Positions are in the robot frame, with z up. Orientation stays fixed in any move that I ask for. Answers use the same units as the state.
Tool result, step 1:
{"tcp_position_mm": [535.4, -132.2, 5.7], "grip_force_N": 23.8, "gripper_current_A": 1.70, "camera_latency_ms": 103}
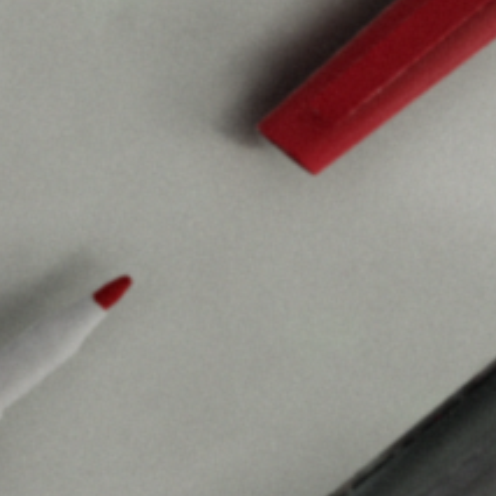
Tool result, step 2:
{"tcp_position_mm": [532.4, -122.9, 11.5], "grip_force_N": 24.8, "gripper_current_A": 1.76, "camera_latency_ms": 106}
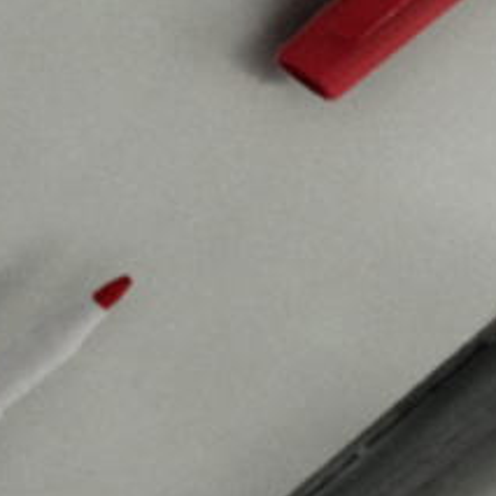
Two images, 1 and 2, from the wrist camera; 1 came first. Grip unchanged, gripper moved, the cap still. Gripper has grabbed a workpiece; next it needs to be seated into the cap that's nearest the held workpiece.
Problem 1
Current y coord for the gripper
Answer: -122.9 mm
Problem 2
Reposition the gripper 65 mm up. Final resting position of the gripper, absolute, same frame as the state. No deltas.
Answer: [532.4, -122.9, 76.5]
